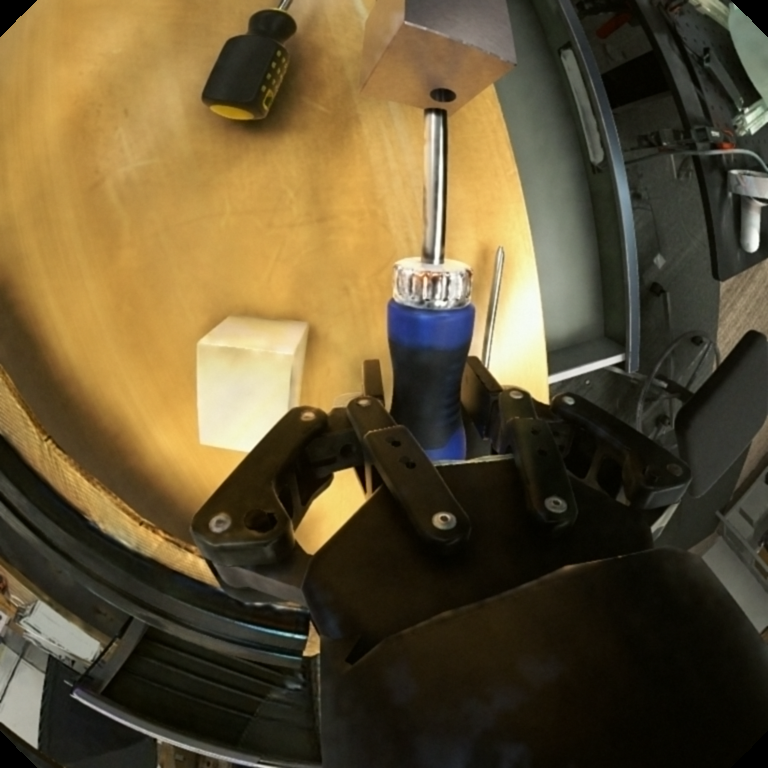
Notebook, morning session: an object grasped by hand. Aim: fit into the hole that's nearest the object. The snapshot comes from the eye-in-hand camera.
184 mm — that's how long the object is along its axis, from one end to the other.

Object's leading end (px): (435, 110)
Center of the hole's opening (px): (443, 95)
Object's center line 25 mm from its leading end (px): (434, 177)
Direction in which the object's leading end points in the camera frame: [0.00, -0.87, -0.49]
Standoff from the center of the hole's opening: 5.6 mm
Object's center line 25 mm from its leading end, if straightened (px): (435, 171)
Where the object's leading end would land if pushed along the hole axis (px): (435, 98)
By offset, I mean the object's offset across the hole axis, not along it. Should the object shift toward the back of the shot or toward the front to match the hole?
Toward the front
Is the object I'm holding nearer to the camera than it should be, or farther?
It's farther than it should be.
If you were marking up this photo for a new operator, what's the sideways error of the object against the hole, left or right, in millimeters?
Left, 2.6 mm
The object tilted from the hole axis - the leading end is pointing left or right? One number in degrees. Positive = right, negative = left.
+0.4
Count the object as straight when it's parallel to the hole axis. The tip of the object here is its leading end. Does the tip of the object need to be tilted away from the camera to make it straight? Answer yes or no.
yes
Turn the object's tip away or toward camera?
away
